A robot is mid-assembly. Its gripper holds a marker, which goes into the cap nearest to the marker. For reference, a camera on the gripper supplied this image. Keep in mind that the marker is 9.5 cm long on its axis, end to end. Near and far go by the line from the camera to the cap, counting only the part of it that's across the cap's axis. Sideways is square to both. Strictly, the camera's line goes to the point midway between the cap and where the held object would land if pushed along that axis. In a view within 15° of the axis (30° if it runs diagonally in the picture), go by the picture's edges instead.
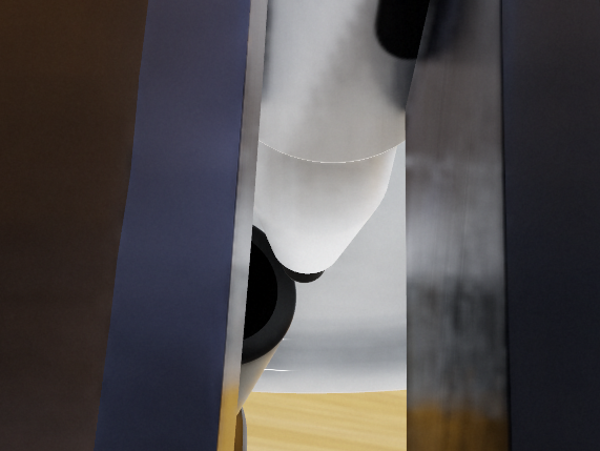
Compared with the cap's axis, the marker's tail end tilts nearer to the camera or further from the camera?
Nearer
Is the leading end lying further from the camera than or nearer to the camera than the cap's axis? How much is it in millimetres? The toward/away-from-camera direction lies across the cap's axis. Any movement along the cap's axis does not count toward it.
Nearer, 0.3 mm
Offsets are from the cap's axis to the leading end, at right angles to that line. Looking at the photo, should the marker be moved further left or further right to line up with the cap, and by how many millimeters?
Further left, 4.0 mm
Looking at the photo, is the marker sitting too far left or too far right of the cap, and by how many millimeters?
Too far right, 4.0 mm
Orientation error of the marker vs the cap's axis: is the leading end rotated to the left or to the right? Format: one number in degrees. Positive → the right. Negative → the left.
10.0
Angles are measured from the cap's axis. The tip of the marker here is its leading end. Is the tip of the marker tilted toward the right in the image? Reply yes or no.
yes
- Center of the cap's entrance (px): (214, 283)
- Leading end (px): (302, 275)
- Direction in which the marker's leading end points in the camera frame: [-0.06, 0.54, 0.84]
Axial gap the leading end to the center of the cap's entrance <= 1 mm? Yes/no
No
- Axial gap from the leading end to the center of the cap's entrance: 5.8 mm
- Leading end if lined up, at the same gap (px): (238, 234)
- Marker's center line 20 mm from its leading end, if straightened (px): (425, 64)
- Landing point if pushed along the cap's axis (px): (275, 322)
